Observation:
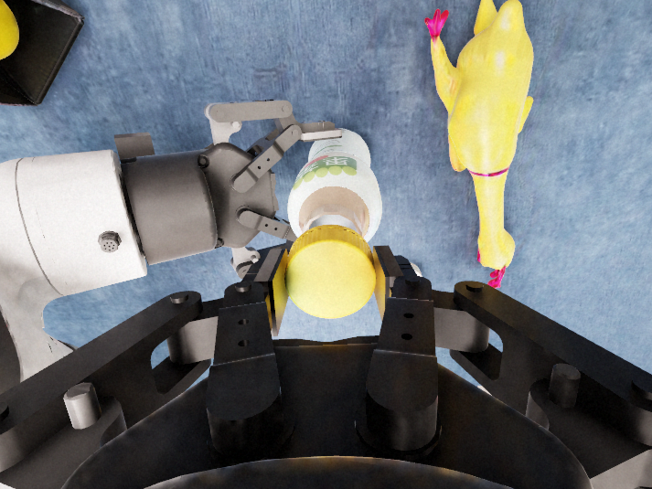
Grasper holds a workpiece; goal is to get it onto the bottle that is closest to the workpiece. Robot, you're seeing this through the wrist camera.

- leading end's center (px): (330, 263)
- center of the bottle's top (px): (332, 240)
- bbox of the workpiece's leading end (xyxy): [288, 223, 372, 298]
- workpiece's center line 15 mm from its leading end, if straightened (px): (330, 280)
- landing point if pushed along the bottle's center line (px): (332, 235)
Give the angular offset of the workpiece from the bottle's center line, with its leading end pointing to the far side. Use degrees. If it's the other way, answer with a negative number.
0
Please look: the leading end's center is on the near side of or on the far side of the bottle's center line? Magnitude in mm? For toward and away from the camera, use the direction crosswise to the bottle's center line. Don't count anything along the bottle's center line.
near side, 3.1 mm
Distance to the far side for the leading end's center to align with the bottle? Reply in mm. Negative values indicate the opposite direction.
3.1
